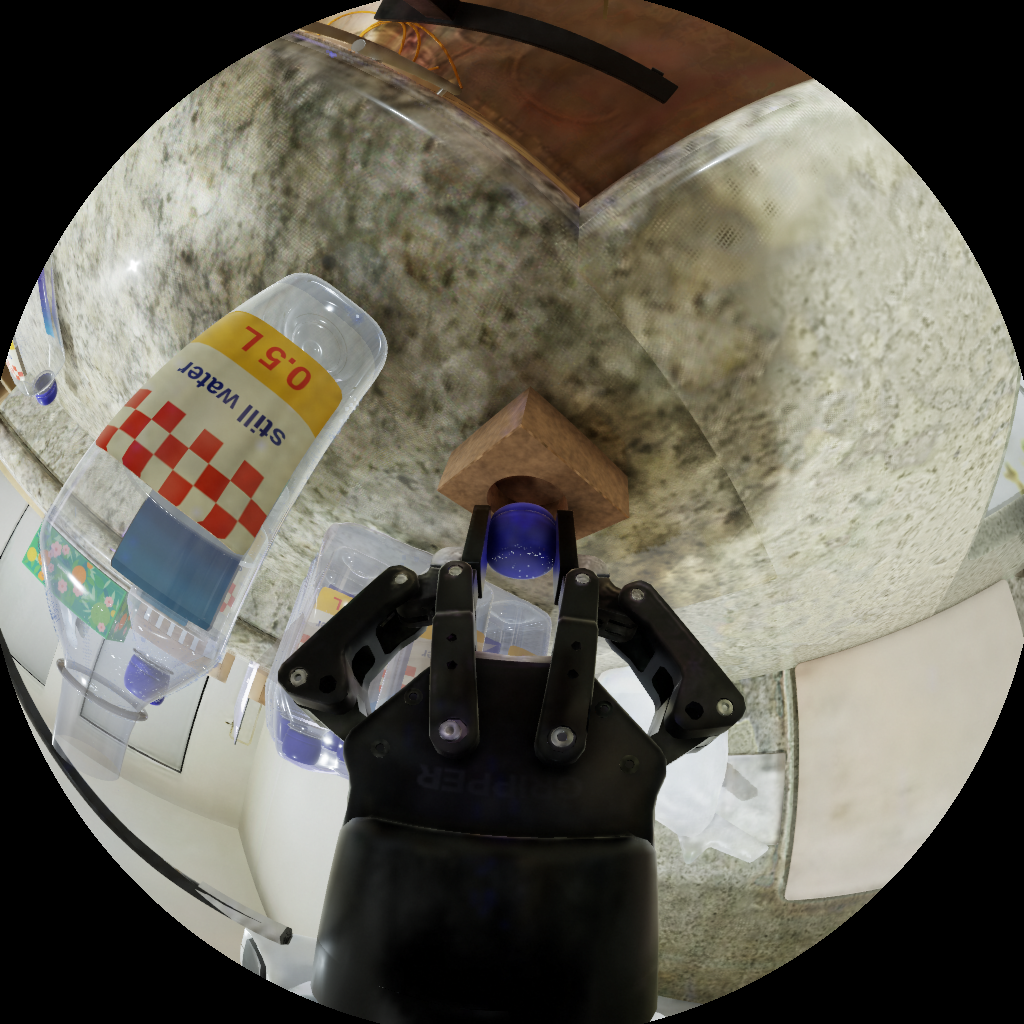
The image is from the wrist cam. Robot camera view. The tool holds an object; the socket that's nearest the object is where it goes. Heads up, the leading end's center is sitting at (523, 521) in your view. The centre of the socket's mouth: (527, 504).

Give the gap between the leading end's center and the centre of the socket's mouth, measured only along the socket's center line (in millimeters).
5 mm
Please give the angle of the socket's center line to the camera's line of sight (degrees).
51 deg
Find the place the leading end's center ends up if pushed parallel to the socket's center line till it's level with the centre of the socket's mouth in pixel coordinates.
(524, 513)
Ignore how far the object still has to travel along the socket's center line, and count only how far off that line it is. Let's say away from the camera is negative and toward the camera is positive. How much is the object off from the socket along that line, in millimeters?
-7 mm
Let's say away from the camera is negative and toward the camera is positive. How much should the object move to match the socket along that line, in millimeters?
+7 mm
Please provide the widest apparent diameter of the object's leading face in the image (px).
64 px
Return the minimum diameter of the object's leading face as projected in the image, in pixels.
39 px
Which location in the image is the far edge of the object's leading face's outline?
(520, 539)
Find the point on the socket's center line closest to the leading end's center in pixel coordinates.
(525, 512)
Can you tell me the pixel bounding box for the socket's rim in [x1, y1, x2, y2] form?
[486, 475, 568, 528]
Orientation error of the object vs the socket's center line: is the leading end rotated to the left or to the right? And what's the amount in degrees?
left, 5 deg
